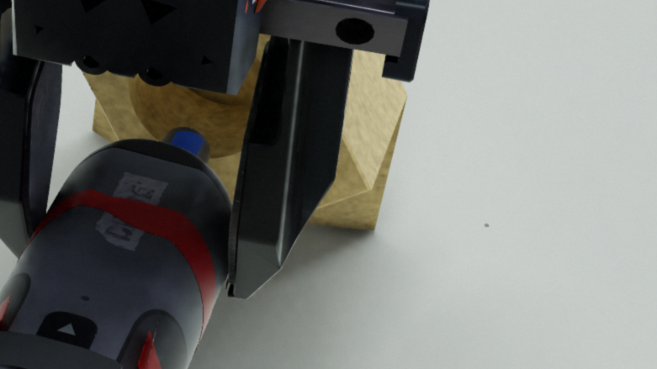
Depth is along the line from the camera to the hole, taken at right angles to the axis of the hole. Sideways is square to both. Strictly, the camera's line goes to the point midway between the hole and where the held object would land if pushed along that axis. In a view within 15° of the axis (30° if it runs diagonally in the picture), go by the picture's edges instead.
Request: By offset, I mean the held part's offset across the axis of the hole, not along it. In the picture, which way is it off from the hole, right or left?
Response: right
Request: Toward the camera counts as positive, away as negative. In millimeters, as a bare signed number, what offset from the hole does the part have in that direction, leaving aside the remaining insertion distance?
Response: -1.3
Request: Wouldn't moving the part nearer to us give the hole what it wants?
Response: Yes
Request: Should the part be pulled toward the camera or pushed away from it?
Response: pulled
